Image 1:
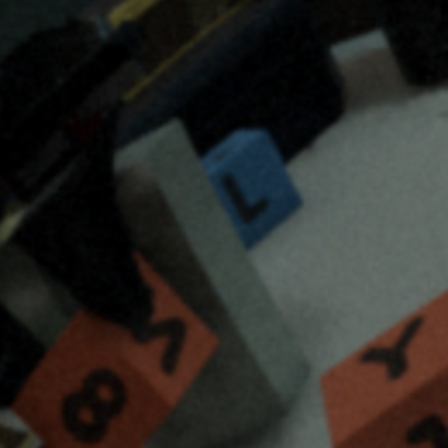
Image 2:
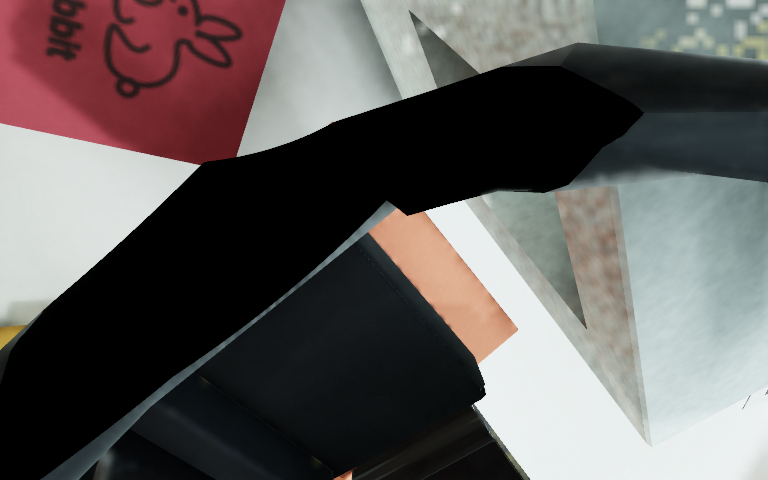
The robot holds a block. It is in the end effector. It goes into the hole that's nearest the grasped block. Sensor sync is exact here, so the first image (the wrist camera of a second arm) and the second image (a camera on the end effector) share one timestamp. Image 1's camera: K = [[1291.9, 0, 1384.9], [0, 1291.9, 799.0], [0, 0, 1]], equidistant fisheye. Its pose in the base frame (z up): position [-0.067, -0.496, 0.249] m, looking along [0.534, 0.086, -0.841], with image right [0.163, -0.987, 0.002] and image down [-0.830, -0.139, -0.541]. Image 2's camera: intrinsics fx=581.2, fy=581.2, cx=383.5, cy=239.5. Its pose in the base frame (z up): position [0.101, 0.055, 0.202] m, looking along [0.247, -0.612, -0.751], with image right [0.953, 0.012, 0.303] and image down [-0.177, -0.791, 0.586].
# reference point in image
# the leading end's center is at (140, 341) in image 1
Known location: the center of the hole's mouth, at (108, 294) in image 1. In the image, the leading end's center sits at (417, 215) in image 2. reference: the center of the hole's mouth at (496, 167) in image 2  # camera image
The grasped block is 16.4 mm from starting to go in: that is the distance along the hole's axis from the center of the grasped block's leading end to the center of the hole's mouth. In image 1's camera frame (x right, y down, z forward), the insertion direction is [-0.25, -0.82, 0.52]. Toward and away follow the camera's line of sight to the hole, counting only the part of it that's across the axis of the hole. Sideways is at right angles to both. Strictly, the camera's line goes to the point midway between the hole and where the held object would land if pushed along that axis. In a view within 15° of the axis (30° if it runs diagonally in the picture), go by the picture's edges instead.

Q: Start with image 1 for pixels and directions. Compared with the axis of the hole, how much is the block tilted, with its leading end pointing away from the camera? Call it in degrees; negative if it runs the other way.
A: 11.0
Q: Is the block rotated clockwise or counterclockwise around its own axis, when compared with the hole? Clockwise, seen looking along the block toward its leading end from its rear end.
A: Counterclockwise
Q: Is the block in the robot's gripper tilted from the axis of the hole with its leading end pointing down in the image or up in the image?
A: Down
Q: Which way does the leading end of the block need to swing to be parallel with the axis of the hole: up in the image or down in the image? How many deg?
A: Up, 4.2°
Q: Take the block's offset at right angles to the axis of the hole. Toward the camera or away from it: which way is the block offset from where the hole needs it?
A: Toward
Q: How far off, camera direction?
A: 8.6 mm too close to the camera.
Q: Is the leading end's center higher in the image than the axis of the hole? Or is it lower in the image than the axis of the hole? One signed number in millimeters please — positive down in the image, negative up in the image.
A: 22.2
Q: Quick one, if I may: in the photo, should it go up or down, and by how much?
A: Up, 22.2 mm
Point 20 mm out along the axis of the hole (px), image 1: (85, 327)
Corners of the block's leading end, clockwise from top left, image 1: (136, 250), (220, 341), (147, 427), (64, 342)
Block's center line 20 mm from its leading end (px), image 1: (120, 366)
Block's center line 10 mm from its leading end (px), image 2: (385, 243)
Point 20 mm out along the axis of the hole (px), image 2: (404, 217)
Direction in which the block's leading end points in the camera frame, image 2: [0.76, -0.65, -0.01]
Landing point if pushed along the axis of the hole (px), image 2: (479, 181)
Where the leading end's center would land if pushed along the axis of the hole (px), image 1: (158, 314)
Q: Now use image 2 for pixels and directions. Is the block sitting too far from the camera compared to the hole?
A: Yes
